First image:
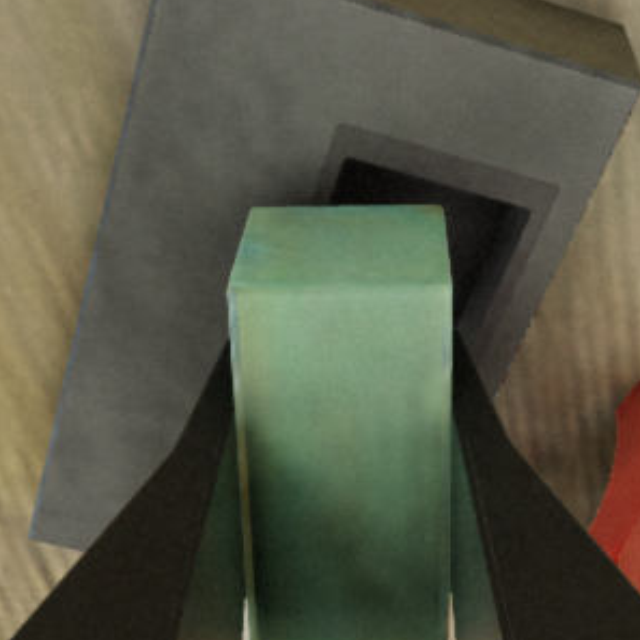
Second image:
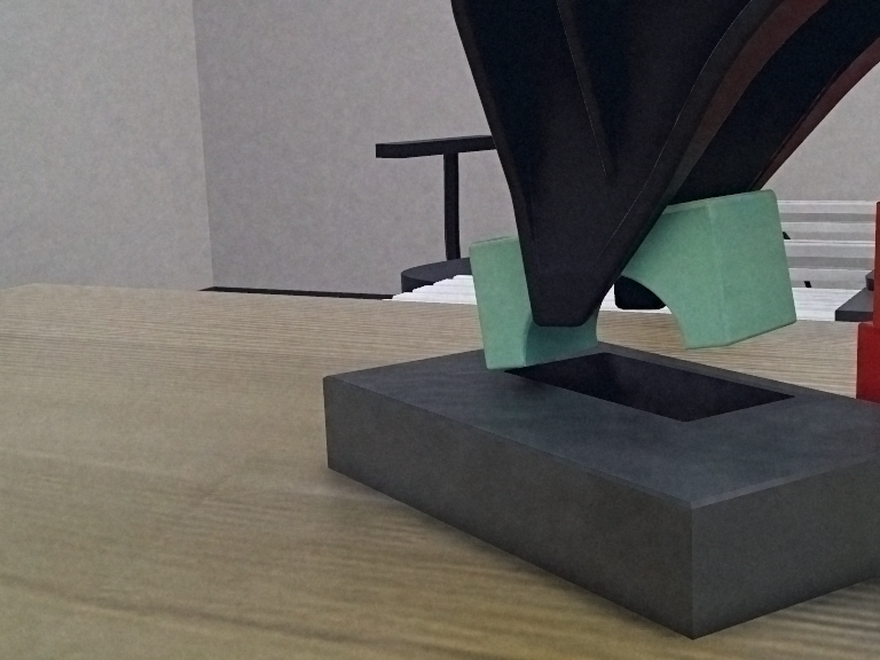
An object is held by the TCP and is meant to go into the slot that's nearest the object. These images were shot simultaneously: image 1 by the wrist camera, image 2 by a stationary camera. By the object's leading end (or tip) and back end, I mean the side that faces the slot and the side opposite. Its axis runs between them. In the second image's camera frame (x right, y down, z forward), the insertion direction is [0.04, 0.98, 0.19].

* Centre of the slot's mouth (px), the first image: (380,333)
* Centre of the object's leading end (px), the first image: (351,378)
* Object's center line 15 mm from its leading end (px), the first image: (348,428)
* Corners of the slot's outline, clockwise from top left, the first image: (344,156), (533,210), (410,482), (246,442)
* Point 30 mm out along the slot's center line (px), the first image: (374,461)
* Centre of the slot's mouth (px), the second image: (640,383)
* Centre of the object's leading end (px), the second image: (637,347)
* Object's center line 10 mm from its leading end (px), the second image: (630,301)
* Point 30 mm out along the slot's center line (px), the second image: (638,247)
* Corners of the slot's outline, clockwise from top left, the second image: (501,371), (605,351), (797,396), (685,422)
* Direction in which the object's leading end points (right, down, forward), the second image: [0.17, 0.98, 0.05]
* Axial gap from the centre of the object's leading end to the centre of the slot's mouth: 9.0 mm
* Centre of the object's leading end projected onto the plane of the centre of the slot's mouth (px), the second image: (638,388)
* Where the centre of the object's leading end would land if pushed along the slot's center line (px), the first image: (354,343)

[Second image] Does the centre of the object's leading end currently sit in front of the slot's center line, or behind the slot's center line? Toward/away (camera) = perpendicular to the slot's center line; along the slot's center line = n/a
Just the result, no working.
In front

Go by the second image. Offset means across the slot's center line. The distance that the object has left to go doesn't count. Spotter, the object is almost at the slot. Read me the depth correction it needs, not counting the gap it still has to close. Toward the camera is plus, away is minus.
-5.0 mm

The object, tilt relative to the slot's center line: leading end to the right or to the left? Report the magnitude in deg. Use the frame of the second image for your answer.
Right, 9 deg

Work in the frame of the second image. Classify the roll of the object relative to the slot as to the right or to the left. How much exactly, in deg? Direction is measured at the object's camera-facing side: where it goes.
Right, 18 deg

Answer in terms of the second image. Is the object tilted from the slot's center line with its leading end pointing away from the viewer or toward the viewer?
Toward
